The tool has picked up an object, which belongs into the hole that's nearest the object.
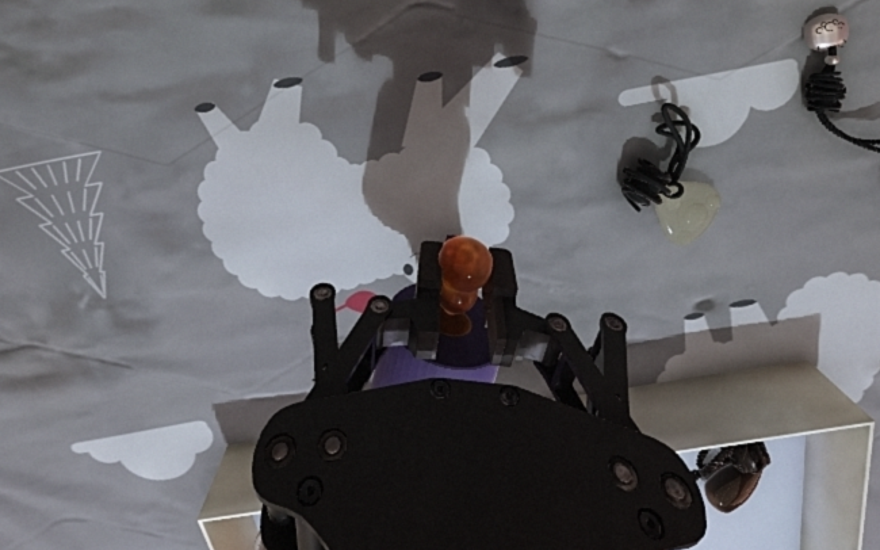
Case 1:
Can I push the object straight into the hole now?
Not yet. Tilt the object's back end 20° away from the camera, pivoting on its leading end. Shift the object 2.5 mm towards the camera. Then slide it straight in.
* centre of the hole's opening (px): (447, 319)
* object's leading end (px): (450, 310)
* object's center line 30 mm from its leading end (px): (466, 257)
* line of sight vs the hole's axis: 53°
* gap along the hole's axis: 1.9 mm
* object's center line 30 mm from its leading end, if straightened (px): (469, 238)
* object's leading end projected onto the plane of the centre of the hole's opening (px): (449, 315)
